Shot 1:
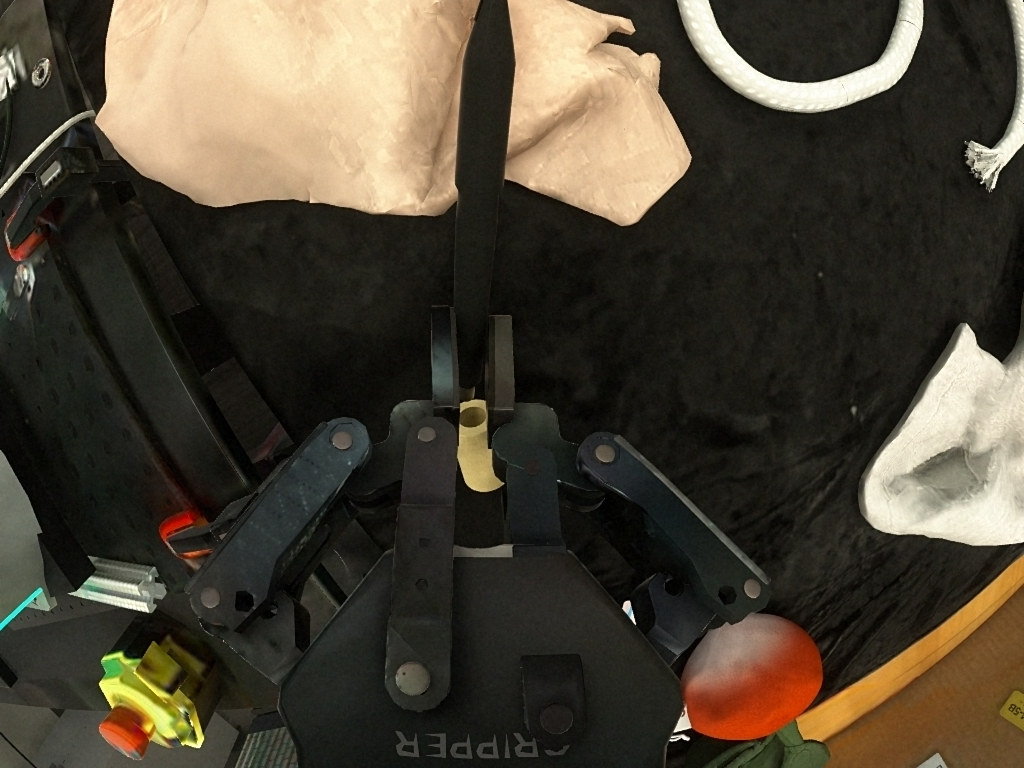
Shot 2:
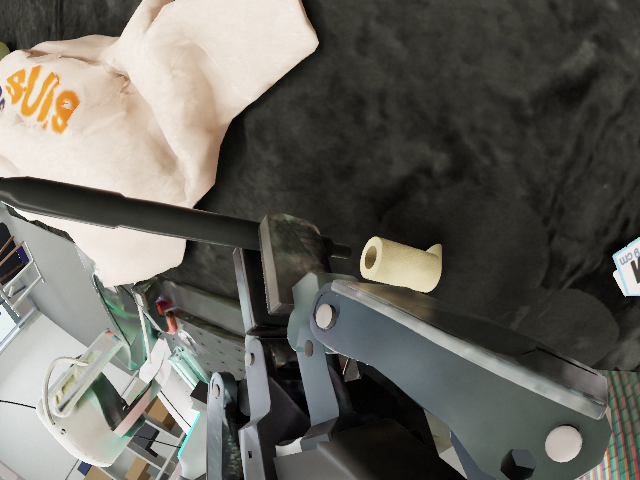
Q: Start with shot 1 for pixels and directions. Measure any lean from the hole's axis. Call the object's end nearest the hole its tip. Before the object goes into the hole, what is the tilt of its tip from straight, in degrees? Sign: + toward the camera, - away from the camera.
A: -21°
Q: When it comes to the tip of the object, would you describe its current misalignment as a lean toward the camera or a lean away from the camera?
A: Away
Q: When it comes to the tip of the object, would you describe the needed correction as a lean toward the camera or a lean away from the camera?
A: Toward
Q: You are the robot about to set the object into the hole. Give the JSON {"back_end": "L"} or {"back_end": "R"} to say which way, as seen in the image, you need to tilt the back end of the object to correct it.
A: {"back_end": "L"}
